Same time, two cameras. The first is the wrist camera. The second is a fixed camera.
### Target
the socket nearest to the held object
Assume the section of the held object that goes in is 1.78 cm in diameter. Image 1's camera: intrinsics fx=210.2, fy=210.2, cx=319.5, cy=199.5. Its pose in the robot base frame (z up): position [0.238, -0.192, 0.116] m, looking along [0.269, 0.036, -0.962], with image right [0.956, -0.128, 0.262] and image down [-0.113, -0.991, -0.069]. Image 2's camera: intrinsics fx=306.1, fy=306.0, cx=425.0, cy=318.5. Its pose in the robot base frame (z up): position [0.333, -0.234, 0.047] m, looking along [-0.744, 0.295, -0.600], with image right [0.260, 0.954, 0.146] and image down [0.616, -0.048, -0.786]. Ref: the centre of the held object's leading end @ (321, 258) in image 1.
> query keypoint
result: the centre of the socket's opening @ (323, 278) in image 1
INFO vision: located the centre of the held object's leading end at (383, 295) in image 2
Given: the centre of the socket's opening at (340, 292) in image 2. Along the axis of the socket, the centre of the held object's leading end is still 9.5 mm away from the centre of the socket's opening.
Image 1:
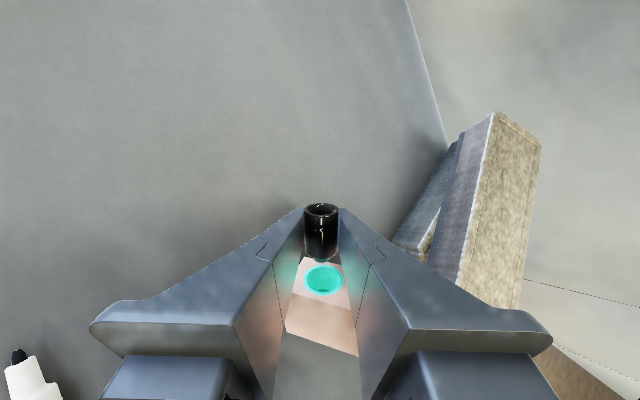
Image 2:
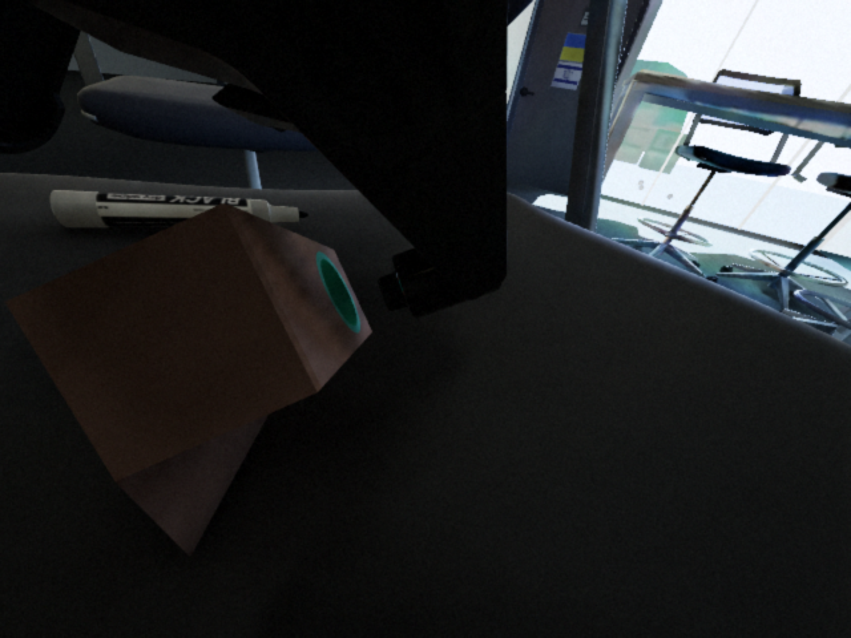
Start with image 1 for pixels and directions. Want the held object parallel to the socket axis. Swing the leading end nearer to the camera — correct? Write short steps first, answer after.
If it were straight, the held object would be seen about 50° from end-on
It's seen about 55° from end-on
Its tail end leans 55 - 50 = 5° further from the camera, so its leading end points nearer to the camera
Answer: No

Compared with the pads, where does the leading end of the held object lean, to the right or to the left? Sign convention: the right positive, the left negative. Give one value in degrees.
1

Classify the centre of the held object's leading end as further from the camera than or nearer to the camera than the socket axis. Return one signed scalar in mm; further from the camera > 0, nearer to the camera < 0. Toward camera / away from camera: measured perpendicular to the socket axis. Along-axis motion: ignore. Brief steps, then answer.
Image 1: leading end at (321, 258), socket at (323, 278)
Image 2: leading end at (383, 295), socket at (340, 292)
Let g be the gap along the axis, d the offset away from image 1's camera, and s the offset to the right in image 1
s ≈ -1.1 mm
In image 1 it looks 10.7 mm out along the axis: 0.71 g + 0.7 d = 10.7
In image 2 it looks 5.3 mm across the axis (down is positive): 0.97 d + 0.22 s = 5.3
Solving: g = 9.4 mm, d = 5.7 mm
Answer: 5.7

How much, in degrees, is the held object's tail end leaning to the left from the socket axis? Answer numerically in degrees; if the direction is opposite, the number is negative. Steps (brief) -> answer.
Leading end at (321, 258)
20 mm back along its center line: (321, 225)
If it were straight, that would be at (321, 227)
The difference has a component of 0.4 px to the left
At about 1.93 px/mm, that's 0.4 / 1.93 = 0.2 mm
Its tail end leans asin(0.2 / 20) = 1° that way, so its leading end points to the right
Answer: 1
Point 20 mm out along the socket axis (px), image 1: (323, 249)
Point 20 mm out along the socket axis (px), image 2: (412, 260)
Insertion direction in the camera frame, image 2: [-0.91, 0.40, 0.01]
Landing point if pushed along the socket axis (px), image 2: (351, 310)
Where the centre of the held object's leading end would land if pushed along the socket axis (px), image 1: (321, 271)
